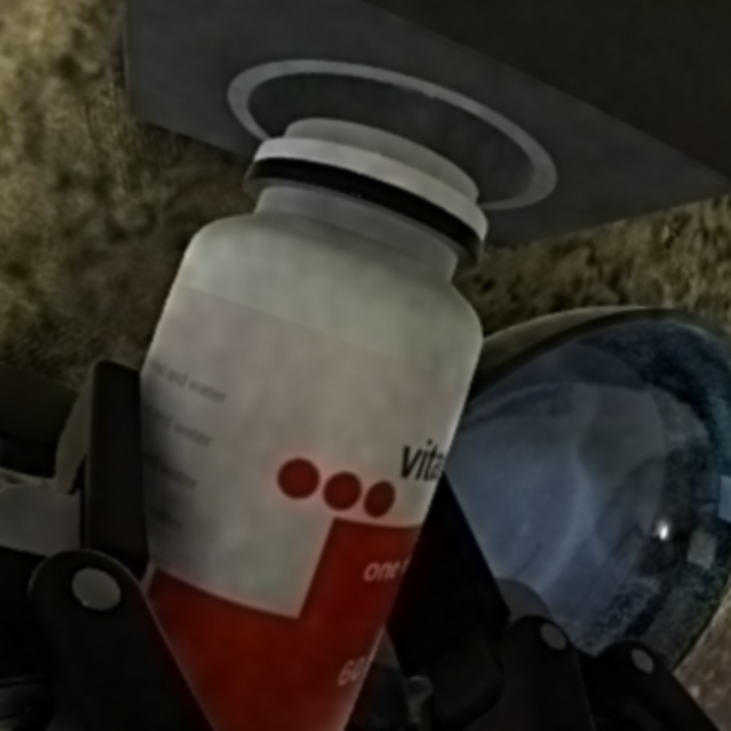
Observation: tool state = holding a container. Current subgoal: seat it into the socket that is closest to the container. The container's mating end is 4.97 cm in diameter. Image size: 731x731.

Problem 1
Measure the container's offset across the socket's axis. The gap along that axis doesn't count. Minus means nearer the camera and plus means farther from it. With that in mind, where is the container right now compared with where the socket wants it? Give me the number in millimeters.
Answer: -3.9 mm

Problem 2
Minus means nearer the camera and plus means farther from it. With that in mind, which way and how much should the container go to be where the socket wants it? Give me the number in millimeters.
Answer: +3.9 mm

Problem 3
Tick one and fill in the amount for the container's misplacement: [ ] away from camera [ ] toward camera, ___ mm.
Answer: Toward camera, 3.9 mm

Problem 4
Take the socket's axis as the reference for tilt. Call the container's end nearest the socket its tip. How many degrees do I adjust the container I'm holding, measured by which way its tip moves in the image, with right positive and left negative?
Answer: -3.1°

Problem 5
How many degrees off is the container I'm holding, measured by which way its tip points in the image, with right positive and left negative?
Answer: 3.1°

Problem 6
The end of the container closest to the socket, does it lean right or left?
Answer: It leans right.
